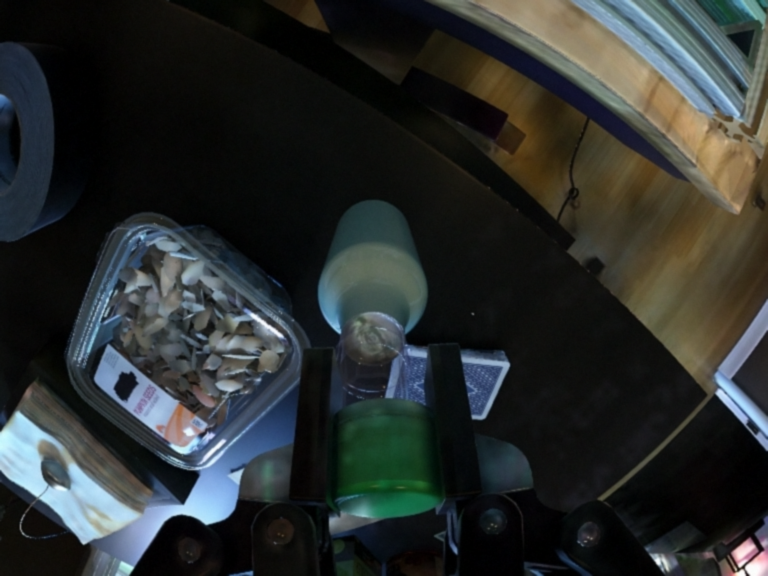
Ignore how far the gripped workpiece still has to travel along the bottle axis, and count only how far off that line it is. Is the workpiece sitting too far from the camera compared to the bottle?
No
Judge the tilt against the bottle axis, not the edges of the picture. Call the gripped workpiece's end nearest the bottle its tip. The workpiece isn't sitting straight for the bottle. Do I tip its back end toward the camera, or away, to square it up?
Toward
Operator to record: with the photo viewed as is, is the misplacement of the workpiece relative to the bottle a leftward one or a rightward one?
Rightward
